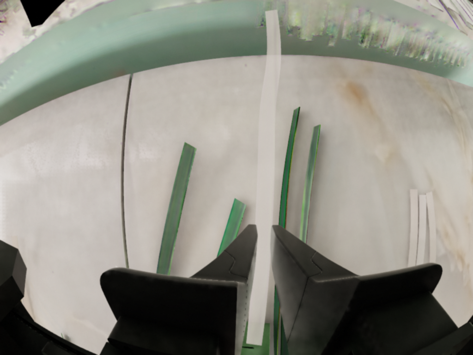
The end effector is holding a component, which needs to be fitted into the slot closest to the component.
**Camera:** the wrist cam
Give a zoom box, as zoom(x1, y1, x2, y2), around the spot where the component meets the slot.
zoom(210, 255, 310, 355)
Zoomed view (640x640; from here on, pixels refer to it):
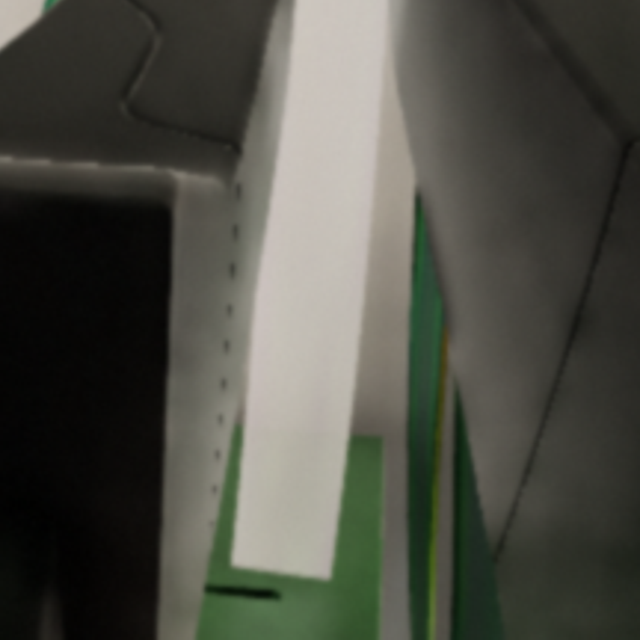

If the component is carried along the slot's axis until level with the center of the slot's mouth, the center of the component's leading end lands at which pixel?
(279, 579)

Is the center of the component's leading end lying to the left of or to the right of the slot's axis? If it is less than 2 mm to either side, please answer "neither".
right

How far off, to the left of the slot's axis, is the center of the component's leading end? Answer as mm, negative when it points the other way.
-4.9

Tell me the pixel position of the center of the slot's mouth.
(222, 589)

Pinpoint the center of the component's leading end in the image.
(280, 572)

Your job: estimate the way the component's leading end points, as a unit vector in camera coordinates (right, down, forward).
[-0.08, 0.99, -0.13]

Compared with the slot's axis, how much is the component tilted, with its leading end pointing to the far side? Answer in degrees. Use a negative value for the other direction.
+2

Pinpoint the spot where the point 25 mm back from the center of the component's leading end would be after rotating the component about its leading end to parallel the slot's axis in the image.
(307, 338)

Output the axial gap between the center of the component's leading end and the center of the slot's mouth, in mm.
0.8

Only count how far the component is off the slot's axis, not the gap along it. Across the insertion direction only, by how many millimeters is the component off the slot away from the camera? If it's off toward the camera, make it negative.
+2.5 mm

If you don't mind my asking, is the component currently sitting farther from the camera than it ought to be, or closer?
farther

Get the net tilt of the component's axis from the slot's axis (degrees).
2
